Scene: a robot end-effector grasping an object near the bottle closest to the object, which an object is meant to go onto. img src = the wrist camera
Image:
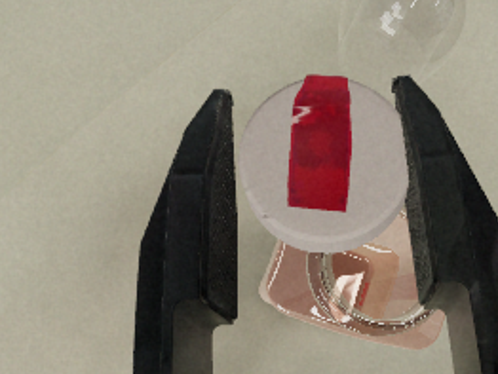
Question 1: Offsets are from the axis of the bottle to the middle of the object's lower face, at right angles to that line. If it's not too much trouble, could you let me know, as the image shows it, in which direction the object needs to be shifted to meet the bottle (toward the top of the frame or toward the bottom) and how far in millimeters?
Toward the bottom of the frame, 20.6 mm

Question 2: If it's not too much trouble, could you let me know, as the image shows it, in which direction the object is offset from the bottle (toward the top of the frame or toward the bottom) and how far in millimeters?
Toward the top of the frame, 20.6 mm

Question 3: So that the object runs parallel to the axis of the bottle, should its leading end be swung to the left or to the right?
Left

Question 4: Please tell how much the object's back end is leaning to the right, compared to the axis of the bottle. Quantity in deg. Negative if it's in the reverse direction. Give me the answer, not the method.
-10

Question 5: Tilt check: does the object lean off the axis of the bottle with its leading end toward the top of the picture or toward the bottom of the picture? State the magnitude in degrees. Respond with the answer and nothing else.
0°

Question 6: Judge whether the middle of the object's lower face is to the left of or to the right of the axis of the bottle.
Left

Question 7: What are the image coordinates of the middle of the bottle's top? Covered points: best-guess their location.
(394, 260)

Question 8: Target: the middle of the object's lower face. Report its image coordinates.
(326, 170)

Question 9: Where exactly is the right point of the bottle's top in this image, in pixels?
(460, 258)

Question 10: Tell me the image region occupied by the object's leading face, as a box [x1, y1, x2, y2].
[243, 93, 410, 253]

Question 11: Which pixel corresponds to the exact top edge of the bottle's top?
(393, 193)

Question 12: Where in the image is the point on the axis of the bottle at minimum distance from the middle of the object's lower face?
(406, 256)

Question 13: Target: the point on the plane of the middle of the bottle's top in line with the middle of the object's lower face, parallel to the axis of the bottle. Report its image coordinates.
(321, 180)

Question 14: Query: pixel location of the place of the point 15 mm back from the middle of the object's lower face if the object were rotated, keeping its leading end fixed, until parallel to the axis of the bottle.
(337, 153)
